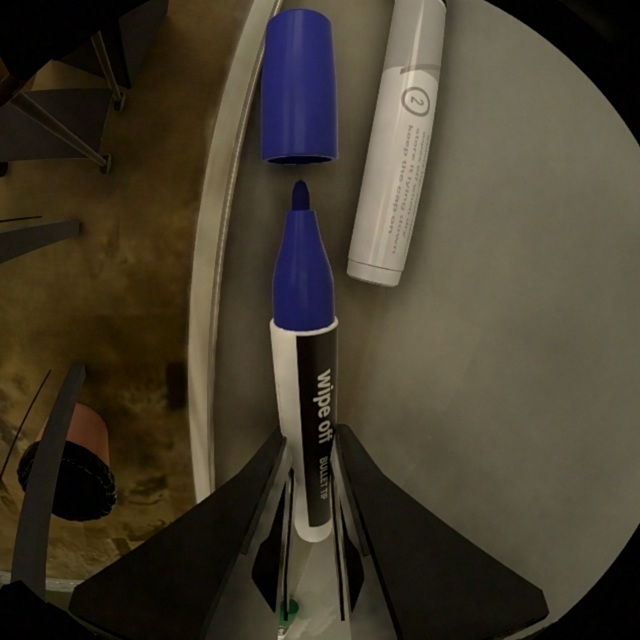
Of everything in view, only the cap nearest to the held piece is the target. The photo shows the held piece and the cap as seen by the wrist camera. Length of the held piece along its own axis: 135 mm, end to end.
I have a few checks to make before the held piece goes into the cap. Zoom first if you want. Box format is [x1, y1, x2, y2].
[200, 100, 400, 300]
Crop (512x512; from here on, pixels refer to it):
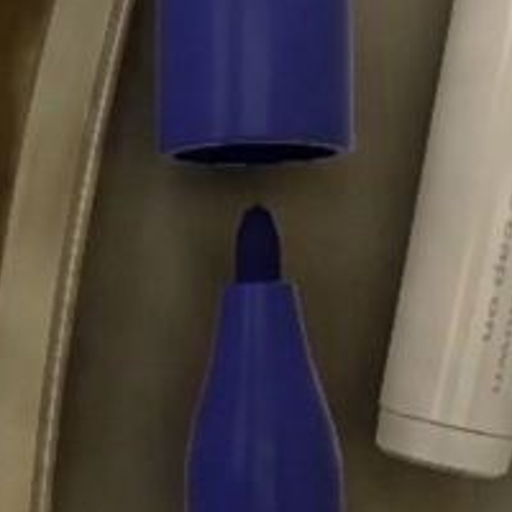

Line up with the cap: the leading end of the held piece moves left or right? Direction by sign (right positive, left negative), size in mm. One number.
-0.1
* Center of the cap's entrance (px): (255, 153)
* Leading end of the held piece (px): (256, 202)
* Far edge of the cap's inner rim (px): (255, 162)
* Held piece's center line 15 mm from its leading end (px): (260, 364)
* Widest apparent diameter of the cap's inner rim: 166 px
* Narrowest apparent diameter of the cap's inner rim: 20 px
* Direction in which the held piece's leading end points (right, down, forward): [-0.01, -0.93, -0.37]
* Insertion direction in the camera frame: [-0.01, -0.92, -0.39]
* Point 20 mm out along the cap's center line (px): (258, 363)
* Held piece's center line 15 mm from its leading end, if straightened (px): (259, 363)
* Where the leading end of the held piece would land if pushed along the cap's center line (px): (255, 151)
